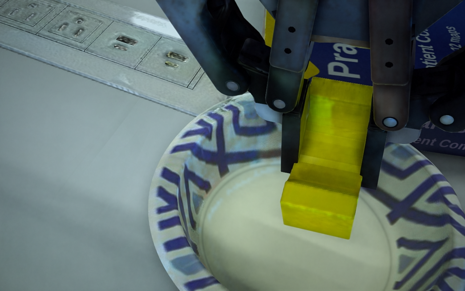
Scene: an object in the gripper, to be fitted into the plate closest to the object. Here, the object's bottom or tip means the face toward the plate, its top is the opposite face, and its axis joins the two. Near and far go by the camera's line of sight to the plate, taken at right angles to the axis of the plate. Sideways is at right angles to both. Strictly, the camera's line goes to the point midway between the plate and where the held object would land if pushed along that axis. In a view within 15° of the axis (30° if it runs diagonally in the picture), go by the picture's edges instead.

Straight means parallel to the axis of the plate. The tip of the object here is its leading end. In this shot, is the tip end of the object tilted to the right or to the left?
It's tilted to the right.
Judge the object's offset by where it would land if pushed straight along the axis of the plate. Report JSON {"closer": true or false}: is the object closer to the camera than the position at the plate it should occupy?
{"closer": false}
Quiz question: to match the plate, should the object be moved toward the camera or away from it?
Toward it
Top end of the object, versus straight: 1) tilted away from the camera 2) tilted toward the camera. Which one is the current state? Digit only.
2
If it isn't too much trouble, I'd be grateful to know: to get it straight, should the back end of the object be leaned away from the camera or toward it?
Away
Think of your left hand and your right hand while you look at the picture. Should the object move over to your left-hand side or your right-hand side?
It should move over to the left-hand side.
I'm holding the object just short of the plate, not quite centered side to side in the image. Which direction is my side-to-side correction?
Leftward.
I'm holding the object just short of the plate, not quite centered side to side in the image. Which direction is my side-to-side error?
Rightward.
